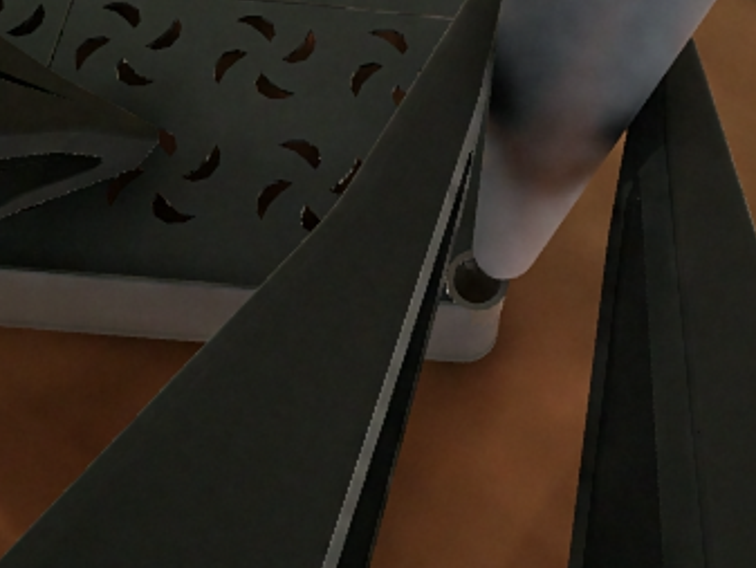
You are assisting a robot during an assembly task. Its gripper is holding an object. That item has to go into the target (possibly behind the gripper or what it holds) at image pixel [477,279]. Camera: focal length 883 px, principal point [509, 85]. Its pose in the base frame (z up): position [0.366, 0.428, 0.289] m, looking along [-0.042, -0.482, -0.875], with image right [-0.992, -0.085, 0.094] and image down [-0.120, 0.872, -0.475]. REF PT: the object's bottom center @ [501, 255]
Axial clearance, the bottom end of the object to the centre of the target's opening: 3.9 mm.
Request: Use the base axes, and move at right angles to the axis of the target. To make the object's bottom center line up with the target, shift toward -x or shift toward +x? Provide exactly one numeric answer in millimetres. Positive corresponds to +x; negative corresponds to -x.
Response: 5.5

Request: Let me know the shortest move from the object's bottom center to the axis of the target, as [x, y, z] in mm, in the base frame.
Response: [5.5, 6.0, 0.0]

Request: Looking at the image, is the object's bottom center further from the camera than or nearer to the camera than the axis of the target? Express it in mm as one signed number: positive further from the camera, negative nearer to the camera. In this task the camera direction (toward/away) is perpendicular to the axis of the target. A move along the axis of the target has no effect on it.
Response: 6.7

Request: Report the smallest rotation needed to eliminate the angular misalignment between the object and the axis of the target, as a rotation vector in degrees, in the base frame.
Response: [11, -1, 0]

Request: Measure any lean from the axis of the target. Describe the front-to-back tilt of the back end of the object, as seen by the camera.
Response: Leaning toward the camera

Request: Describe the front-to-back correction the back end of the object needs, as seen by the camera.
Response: Leaning away from the camera

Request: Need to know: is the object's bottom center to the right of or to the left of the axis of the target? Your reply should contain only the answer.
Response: right

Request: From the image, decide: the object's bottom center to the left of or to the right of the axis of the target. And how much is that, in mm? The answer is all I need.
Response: right, 4.5 mm
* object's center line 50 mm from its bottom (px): [512, 225]
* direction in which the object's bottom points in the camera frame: [-0.06, 0.31, 0.95]
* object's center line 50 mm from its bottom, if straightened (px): [521, 183]
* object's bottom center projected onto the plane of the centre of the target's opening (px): [500, 259]
